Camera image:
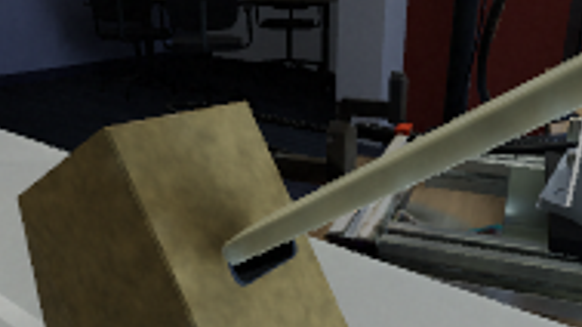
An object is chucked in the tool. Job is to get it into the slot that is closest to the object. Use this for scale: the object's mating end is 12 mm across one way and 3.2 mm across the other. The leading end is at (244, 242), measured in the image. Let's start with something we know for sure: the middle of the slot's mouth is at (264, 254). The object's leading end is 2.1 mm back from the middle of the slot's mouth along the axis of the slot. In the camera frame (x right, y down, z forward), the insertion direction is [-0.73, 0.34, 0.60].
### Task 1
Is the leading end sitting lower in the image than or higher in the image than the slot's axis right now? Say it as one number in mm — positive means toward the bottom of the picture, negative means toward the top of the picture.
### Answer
-2.7

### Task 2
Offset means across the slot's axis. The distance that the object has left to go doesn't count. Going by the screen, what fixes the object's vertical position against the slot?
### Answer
Bring it lower
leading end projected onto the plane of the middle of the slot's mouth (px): (234, 246)

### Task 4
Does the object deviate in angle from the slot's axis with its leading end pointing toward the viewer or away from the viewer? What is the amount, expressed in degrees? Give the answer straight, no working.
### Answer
away, 7°

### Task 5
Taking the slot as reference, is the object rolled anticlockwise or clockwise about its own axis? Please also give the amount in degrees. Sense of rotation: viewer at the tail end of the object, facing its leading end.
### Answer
anticlockwise, 6°

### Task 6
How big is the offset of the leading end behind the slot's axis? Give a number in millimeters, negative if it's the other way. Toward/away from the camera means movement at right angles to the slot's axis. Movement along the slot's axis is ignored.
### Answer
-5.2

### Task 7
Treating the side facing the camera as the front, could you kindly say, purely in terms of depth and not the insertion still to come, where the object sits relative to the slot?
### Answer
In front of it
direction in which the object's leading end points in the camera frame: [-0.65, 0.34, 0.68]
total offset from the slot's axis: 5.8 mm
